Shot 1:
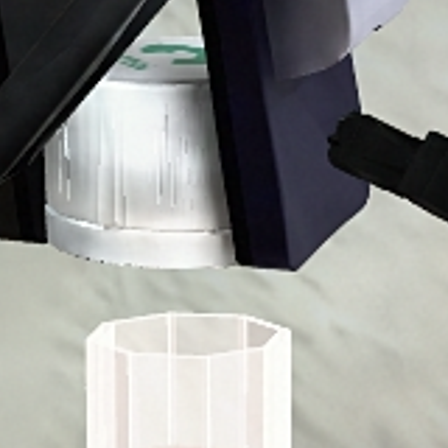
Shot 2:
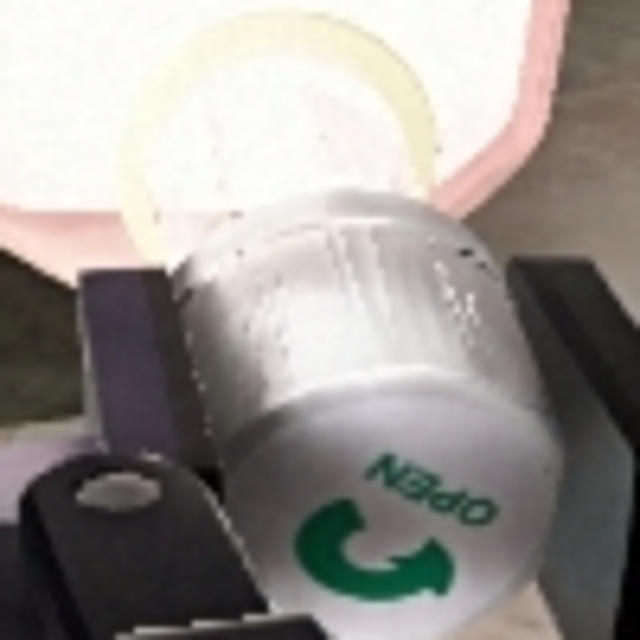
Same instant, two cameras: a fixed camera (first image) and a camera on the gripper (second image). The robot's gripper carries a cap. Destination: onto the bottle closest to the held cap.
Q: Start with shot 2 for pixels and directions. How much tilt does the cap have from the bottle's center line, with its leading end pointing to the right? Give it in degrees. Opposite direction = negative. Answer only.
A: -1
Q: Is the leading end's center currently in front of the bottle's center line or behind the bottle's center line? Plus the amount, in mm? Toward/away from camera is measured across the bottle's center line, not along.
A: 4 mm in front
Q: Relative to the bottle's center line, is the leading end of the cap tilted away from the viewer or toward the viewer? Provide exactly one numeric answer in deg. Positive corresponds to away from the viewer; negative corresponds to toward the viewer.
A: 0
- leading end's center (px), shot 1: (177, 244)
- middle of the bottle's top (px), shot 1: (187, 334)
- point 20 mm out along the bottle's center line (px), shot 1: (186, 175)
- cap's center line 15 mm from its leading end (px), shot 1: (174, 123)
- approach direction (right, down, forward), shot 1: [0.03, 0.97, 0.24]
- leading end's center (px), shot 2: (324, 340)
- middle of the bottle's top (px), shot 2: (312, 290)
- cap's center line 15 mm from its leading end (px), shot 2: (353, 458)
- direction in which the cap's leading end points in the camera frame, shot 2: [-0.04, -0.57, 0.82]
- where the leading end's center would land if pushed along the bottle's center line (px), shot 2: (305, 255)
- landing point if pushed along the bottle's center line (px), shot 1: (178, 341)
